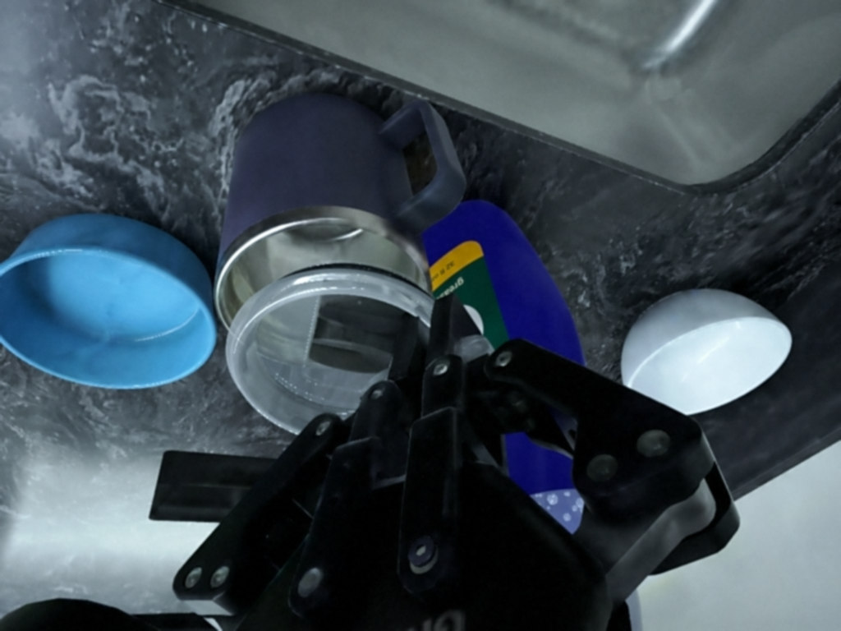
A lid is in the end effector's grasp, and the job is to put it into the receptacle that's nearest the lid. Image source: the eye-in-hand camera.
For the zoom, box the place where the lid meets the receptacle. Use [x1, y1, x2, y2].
[160, 110, 580, 530]
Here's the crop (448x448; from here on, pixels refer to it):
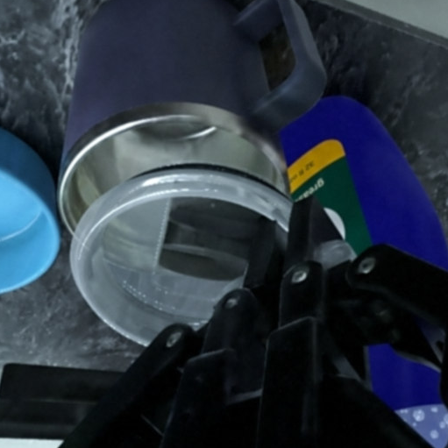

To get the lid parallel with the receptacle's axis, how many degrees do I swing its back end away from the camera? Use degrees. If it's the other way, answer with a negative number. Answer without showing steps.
7

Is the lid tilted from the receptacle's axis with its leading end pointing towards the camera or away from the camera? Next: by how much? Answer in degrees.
7 deg away

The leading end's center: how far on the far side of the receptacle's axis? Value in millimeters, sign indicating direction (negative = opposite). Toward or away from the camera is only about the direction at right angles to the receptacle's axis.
-2.1

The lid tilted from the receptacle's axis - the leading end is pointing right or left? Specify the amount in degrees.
8 deg right

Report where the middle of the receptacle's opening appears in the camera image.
[178, 207]

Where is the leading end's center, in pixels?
[204, 246]

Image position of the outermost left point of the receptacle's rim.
[67, 213]

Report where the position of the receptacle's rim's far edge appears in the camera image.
[183, 272]

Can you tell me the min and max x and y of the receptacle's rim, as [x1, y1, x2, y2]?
[66, 123, 282, 272]

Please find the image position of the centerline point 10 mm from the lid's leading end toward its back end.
[201, 265]

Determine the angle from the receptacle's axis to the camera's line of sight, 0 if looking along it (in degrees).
47

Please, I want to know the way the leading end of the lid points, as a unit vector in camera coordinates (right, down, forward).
[0.00, -0.65, 0.76]

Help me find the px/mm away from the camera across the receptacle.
1.8

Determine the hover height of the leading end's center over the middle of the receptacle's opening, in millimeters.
22.2

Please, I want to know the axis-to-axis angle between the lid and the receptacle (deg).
11
